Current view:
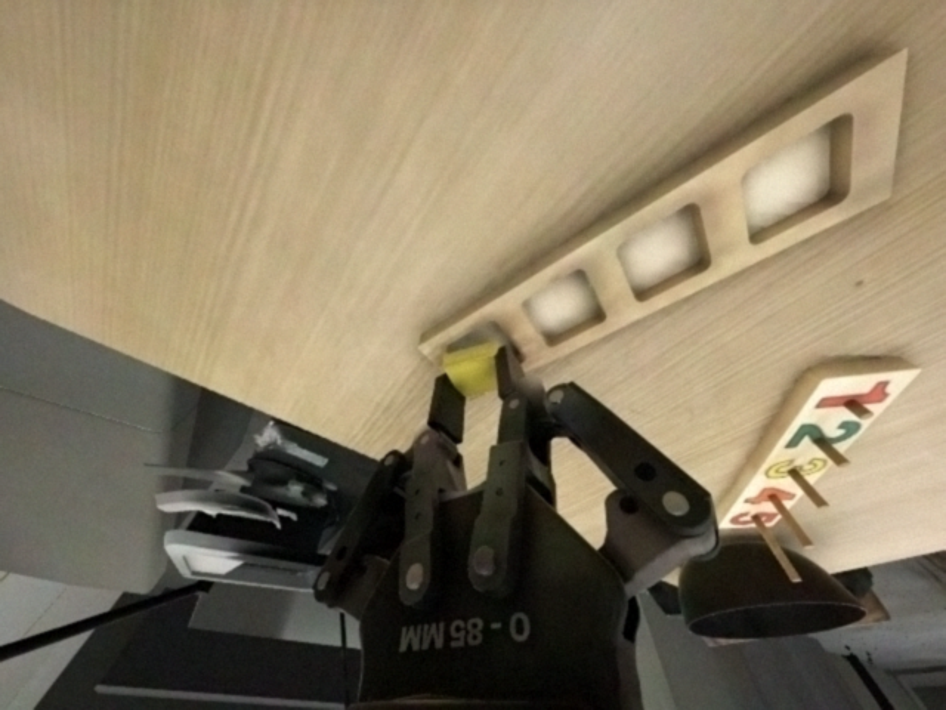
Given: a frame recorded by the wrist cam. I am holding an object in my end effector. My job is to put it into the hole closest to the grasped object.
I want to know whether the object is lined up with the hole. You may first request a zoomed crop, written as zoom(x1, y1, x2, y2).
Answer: zoom(430, 280, 580, 430)
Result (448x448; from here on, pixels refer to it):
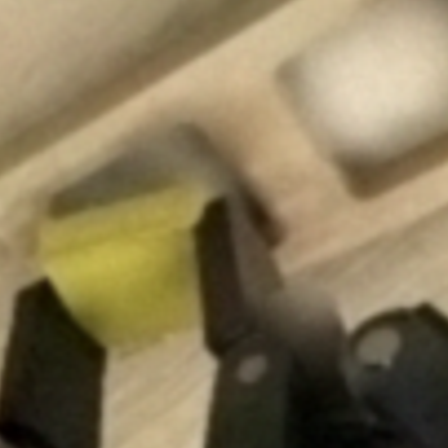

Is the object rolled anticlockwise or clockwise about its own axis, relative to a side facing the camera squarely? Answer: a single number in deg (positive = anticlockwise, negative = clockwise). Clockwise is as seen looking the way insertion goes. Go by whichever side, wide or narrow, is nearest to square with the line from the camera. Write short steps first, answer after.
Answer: Across its leading end, its midline runs from [66, 270] to [222, 229]
Square to the camera, that would run from [62, 257] to [224, 243]
So it's rolled about 14° anticlockwise
Final answer: 14

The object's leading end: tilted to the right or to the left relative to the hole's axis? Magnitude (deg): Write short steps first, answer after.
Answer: Leading end at [143, 250]
10 mm back along its center line: [146, 288]
If it were straight, that would be at [142, 283]
The difference has a component of 3.6 px to the right
At about 5.38 px/mm, that's 3.6 / 5.38 = 0.7 mm
Its tail end leans asin(0.7 / 10) = 4° that way, so its leading end points to the left
Final answer: Left, 4°

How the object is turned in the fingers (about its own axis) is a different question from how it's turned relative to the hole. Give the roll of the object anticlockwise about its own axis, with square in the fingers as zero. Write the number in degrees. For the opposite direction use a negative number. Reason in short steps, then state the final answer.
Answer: Across its leading end, its midline runs from [66, 270] to [222, 229]
Square in the fingers, that would run from [75, 281] to [214, 217]
So it's rolled about 14° clockwise
Final answer: -14

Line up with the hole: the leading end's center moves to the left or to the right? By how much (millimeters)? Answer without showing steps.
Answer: Right, 4.3 mm

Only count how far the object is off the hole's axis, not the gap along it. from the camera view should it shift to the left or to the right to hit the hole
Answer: to the right

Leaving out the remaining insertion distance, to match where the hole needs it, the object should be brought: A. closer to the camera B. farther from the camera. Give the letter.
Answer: A

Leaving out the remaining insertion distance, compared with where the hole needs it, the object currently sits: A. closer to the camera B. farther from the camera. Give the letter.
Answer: B

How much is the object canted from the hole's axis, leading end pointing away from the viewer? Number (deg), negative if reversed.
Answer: -8

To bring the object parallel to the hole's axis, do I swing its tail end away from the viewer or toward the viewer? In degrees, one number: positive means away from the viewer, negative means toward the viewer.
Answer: -8

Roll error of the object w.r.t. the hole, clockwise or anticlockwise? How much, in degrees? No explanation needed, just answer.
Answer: Clockwise, 17°

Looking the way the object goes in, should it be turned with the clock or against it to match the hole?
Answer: Against it
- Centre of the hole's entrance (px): [165, 223]
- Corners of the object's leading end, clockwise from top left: [38, 221], [202, 176], [239, 277], [92, 313]
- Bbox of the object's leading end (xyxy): [38, 176, 239, 313]
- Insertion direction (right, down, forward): [0.02, -0.61, 0.79]
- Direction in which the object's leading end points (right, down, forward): [-0.05, -0.71, 0.71]
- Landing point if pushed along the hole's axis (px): [143, 232]
